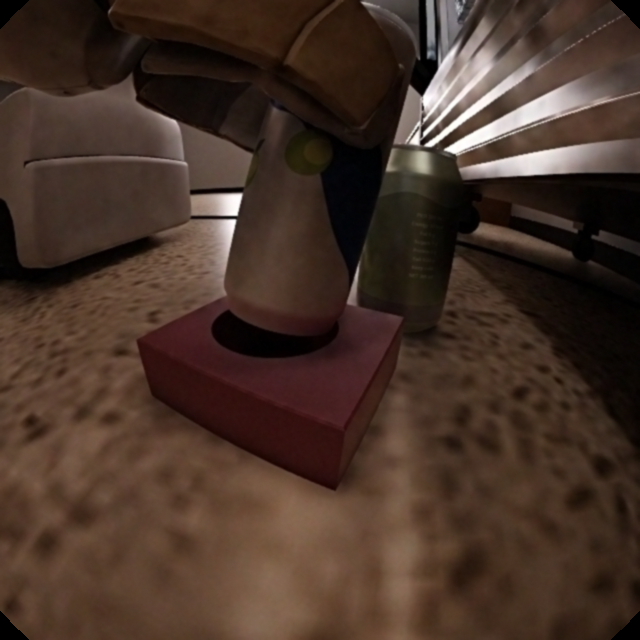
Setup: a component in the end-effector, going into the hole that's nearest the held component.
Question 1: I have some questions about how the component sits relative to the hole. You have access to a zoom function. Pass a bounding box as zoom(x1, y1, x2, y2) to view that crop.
zoom(70, 40, 460, 430)
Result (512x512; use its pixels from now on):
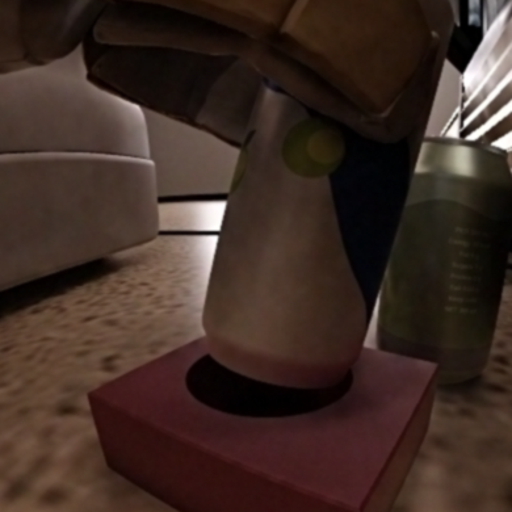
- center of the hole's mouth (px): (269, 372)
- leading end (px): (275, 358)
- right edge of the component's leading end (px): (343, 372)
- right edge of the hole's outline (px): (351, 371)
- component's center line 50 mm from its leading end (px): (313, 210)
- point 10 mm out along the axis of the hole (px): (268, 345)
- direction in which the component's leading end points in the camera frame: [-0.26, 0.91, 0.31]
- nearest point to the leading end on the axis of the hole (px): (269, 357)
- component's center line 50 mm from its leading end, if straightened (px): (277, 205)
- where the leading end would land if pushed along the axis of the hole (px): (275, 373)

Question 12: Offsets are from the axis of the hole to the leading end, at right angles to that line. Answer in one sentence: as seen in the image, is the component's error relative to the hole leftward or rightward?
Its error is rightward.

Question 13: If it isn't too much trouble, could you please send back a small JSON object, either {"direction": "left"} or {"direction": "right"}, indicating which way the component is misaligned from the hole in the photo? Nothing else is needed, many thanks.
{"direction": "right"}

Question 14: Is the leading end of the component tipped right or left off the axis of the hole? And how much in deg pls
left, 12.9°

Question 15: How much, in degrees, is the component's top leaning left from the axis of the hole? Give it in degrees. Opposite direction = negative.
-12.9

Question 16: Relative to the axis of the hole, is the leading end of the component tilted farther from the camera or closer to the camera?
closer
